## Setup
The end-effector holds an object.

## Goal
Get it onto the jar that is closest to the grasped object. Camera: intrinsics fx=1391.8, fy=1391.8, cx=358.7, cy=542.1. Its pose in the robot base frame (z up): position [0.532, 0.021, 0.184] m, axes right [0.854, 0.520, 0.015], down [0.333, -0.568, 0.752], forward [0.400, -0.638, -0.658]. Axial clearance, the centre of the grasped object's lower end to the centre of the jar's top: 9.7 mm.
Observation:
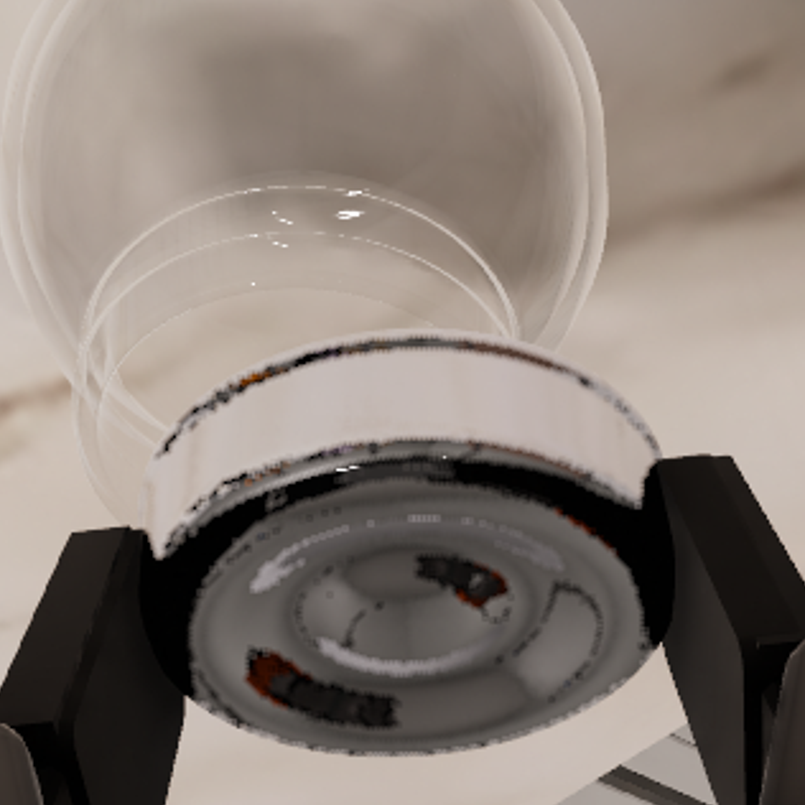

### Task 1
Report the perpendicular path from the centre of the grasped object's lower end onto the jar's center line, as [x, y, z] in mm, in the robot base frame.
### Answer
[-8.5, -6.1, 0.0]
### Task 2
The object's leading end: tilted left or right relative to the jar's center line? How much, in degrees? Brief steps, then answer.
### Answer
Leading end at [402, 516]
10 mm back along its center line: [407, 596]
If it were straight, that would be at [405, 592]
The difference has a component of 2.2 px right
At about 10.37 px/mm, that's 2.2 / 10.37 = 0.2 mm
Its tail end leans asin(0.2 / 10) = 1° that way, so its leading end points left
Answer: Left, 1°
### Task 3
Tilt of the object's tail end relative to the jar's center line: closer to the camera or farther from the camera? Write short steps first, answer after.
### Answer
If it were straight, the object would be seen about 48° from end-on
It's seen about 51° from end-on
Its tail end leans 51 - 48 = 3° farther from the camera, so its leading end points closer to the camera
Answer: Farther
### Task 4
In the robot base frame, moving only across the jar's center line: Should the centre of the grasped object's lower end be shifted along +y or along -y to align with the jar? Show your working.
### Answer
Move right ≈ -10.4 mm, along [0.85, 0.52, 0.00]
Move farther from the camera ≈ 0.8 mm, along [0.52, -0.85, 0.00]
y: -10.4 × 0.52 + 0.8 × -0.85 = -6.1 mm
Answer: -y
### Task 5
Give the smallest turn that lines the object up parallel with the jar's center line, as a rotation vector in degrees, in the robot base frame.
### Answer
[-2, -3, 0]
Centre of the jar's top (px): [300, 454]
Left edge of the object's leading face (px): [140, 524]
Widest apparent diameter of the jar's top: 446 px
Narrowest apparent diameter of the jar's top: 315 px
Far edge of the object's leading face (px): [397, 658]
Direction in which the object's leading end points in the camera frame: [-0.04, -0.79, 0.61]
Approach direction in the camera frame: [-0.01, -0.75, 0.66]
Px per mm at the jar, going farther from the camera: 6.7
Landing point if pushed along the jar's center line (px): [399, 447]
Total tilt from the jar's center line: 4°
